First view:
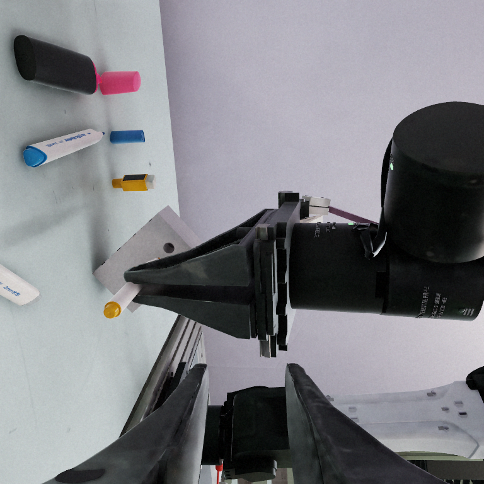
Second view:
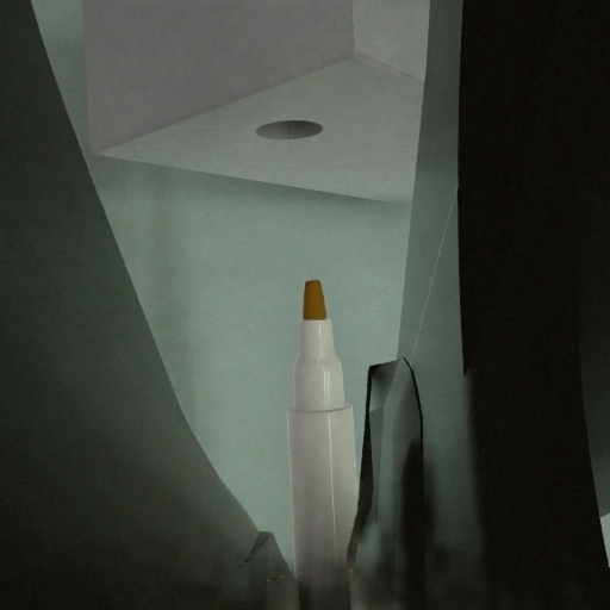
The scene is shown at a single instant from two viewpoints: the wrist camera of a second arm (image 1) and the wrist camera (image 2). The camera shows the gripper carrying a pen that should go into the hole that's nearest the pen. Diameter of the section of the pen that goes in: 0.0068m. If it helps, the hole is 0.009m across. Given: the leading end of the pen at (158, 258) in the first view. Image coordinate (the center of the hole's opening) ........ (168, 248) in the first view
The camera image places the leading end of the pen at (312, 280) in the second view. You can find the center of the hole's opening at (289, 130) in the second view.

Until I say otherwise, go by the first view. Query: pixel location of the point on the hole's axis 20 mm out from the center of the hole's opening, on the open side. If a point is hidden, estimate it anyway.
(162, 256)
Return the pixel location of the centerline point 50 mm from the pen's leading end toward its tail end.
(135, 284)
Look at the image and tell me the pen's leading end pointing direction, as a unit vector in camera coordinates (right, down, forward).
[0.08, -0.28, 0.96]
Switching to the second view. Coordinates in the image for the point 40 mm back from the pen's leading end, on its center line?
(327, 572)
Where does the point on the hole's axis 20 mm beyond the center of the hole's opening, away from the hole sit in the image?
(297, 281)
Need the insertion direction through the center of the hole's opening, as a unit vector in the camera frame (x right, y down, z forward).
[-0.05, -1.00, 0.01]
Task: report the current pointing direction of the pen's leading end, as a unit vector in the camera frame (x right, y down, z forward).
[-0.05, -1.00, -0.01]
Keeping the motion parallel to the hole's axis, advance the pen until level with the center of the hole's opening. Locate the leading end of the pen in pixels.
(304, 135)
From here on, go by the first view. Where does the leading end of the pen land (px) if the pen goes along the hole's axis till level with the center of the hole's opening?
(165, 250)
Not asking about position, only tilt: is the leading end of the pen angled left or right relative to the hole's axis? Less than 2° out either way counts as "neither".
neither
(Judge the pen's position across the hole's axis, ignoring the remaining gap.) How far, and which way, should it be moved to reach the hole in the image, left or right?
2.6 mm right
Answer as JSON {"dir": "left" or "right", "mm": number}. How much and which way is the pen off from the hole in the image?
{"dir": "left", "mm": 2.6}
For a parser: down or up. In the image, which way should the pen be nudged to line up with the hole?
up
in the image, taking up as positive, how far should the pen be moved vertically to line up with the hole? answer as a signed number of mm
+2.1 mm
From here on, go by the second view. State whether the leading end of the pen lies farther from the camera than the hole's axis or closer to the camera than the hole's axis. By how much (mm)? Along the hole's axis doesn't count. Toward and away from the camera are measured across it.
farther, 2.6 mm
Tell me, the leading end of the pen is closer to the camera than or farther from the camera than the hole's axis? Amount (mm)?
farther, 2.6 mm
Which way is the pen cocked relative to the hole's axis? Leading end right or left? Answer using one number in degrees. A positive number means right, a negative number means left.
0
